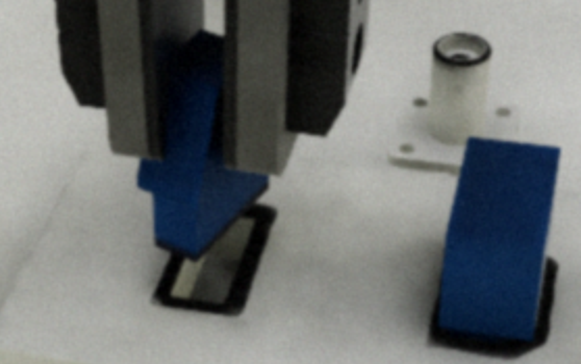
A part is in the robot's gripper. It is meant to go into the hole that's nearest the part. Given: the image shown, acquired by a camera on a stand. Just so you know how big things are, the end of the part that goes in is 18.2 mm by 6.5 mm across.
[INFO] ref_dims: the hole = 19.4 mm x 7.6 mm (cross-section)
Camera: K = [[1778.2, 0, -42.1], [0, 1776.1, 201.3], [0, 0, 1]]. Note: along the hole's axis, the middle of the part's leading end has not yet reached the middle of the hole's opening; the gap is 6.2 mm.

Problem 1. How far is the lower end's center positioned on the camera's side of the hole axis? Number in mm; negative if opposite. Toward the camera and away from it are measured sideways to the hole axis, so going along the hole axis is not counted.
-1

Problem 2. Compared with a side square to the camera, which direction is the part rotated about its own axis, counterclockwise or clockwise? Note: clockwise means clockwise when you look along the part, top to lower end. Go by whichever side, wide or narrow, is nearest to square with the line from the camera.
Clockwise

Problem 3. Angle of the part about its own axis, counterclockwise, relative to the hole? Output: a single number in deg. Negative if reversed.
-18

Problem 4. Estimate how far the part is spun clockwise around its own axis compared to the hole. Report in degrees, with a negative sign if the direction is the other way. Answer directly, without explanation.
18

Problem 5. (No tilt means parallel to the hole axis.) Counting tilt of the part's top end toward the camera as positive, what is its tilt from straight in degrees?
2°

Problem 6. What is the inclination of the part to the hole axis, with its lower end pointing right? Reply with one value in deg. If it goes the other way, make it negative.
0

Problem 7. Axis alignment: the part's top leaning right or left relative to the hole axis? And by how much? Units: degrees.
0 degrees

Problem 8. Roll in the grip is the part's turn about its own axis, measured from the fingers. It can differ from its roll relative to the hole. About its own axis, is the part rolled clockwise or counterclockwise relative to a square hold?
Clockwise
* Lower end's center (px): [212, 216]
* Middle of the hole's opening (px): [213, 254]
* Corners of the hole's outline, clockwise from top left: [204, 207], [257, 215], [224, 304], [167, 295]
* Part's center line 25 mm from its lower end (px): [209, 62]
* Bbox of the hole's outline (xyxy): [167, 207, 257, 304]
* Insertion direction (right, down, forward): [0.10, 0.79, 0.60]
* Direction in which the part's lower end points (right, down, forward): [0.11, 0.77, 0.63]
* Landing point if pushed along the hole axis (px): [213, 251]
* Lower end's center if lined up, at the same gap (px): [213, 218]
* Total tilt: 2 degrees
